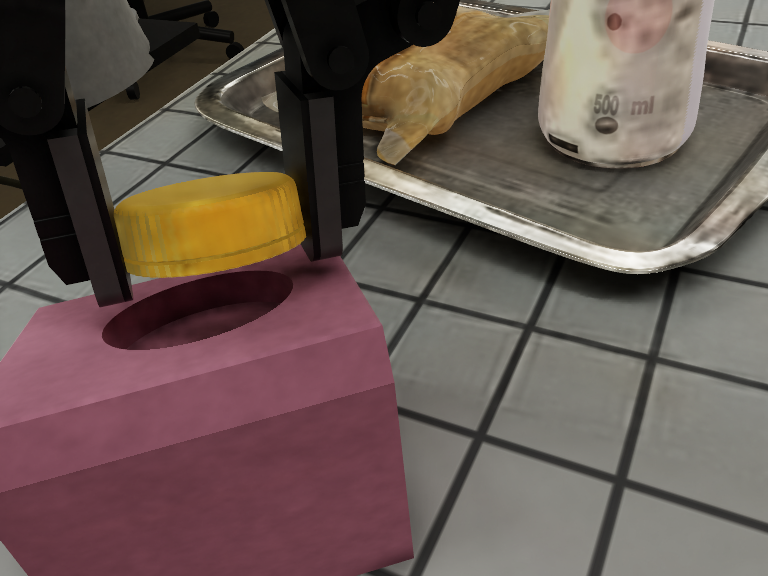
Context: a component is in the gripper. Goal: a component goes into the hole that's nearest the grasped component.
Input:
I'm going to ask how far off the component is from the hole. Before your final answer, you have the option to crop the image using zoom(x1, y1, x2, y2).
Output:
zoom(50, 0, 470, 420)
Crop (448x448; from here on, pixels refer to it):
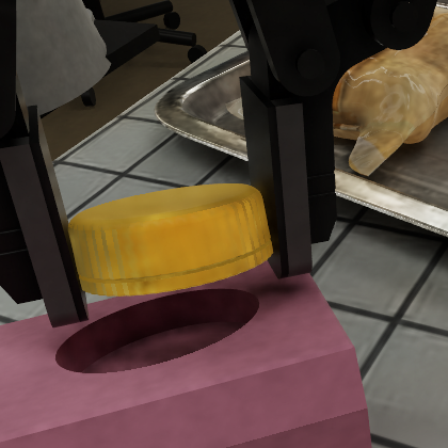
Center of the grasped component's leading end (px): (178, 266)
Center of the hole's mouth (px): (159, 326)
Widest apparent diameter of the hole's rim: 212 px
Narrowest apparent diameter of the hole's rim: 63 px
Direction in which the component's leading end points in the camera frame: [0.13, 0.94, 0.30]
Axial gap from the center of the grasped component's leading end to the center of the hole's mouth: 11 mm
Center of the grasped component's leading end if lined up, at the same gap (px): (144, 277)
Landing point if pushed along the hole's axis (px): (192, 314)
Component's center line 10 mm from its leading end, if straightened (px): (165, 220)

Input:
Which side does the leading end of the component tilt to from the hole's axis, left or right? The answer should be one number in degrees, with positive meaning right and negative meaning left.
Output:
-4

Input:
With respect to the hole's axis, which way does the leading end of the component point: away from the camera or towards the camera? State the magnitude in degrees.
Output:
Towards, 1 degree

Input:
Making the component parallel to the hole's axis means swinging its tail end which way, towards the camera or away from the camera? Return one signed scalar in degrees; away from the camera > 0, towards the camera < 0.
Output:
-1

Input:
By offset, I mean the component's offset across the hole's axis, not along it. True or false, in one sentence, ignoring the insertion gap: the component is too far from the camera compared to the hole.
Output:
True, it is too far from the camera.

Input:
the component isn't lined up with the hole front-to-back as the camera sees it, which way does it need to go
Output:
forward, toward the camera
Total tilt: 4 degrees
